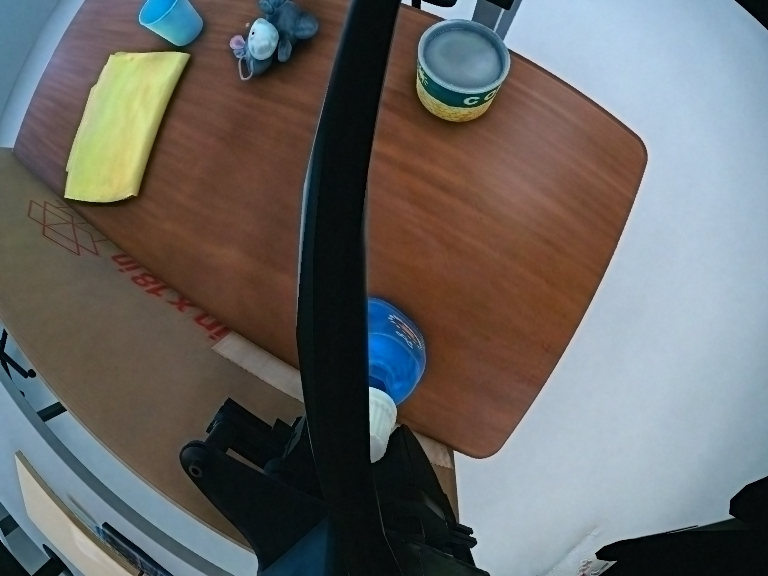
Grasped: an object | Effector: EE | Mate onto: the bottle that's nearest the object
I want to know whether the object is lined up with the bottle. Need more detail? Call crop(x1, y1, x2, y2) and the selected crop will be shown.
crop(300, 340, 420, 460)
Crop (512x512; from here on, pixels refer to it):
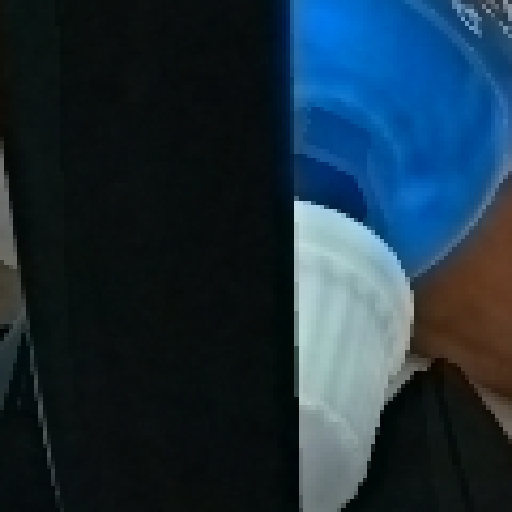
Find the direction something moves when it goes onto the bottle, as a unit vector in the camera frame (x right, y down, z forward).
[0.06, -0.11, 0.99]
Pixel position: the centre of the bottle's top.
(299, 223)
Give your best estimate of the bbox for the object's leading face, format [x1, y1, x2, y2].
[159, 193, 413, 381]
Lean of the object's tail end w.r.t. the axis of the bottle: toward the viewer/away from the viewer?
away
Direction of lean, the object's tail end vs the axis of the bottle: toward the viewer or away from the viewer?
away
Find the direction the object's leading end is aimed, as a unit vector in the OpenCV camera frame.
[0.09, -0.36, 0.93]
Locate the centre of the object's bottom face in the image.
(285, 292)
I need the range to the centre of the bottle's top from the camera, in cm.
17.0 cm
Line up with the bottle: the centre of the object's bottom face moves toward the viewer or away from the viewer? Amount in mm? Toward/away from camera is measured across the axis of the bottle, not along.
away, 1.9 mm
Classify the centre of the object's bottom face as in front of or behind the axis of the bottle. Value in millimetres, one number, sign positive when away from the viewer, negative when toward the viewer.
-1.9
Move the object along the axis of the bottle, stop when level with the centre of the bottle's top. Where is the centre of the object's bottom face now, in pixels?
(305, 209)
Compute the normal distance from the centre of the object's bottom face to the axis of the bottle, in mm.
1.9 mm
